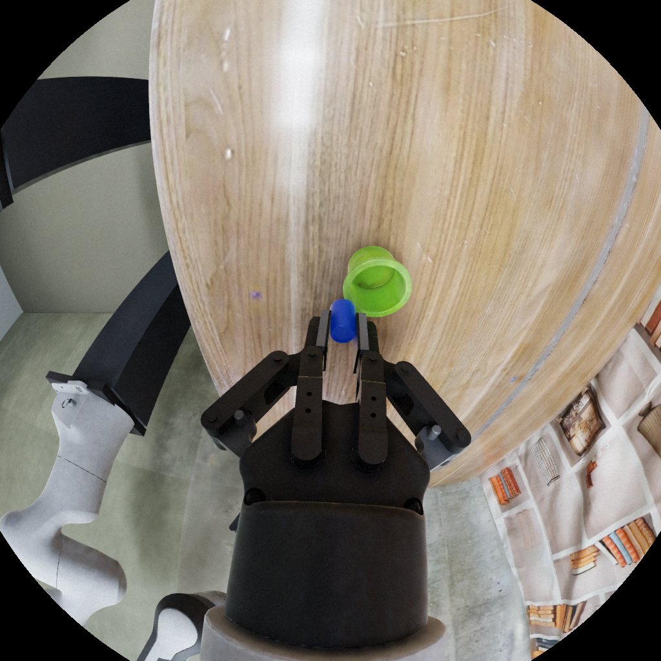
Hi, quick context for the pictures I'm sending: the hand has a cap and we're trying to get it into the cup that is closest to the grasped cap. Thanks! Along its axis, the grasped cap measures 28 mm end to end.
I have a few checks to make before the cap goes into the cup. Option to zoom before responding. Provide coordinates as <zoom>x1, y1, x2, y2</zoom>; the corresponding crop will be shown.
<zoom>200, 170, 440, 410</zoom>
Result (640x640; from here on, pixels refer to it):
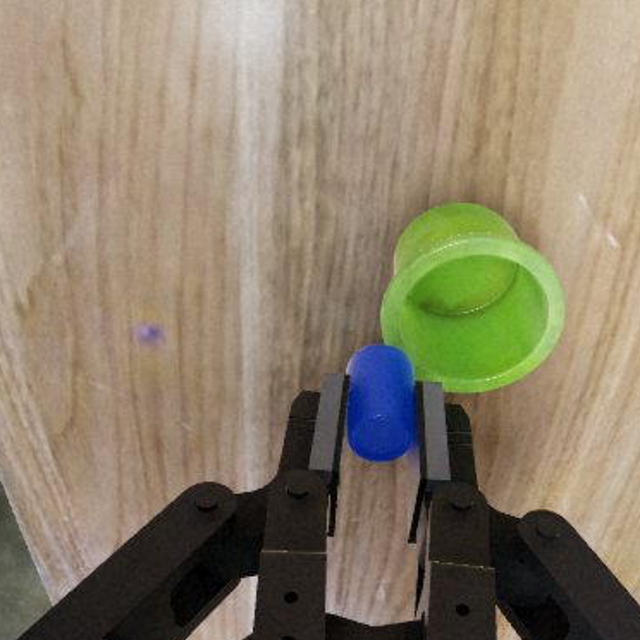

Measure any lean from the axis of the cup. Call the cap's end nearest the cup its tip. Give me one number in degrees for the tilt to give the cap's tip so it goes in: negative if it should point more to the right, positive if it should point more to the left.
+3°

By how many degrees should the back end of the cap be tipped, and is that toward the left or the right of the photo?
3°, toward the right.

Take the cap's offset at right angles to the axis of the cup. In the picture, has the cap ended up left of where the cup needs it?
Yes

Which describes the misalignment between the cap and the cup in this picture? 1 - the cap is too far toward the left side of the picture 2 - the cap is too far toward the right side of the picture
1

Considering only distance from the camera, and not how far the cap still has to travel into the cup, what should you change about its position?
Move it closer to the camera

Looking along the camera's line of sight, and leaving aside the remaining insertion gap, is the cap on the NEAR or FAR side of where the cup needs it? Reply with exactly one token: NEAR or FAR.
FAR

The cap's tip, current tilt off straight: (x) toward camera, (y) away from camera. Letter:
y

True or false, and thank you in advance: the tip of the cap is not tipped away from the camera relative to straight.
False
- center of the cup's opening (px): (475, 322)
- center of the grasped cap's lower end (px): (380, 371)
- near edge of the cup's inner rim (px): (466, 256)
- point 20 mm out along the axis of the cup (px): (487, 366)
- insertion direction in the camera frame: [-0.02, -0.68, 0.73]
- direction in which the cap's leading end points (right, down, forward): [0.04, -0.66, 0.75]
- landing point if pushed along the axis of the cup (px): (379, 356)
